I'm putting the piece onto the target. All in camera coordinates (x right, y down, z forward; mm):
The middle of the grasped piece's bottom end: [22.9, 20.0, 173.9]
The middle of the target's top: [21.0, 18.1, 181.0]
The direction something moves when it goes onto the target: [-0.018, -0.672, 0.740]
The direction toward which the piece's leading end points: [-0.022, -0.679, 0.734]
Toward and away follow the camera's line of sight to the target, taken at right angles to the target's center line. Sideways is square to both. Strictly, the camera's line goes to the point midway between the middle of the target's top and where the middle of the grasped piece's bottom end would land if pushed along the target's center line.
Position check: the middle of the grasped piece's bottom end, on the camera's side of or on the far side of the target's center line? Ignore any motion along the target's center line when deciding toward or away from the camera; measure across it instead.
Camera's side

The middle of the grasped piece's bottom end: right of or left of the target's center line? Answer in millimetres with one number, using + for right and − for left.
2.3

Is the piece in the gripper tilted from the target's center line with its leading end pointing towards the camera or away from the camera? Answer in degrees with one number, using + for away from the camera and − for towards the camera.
-1
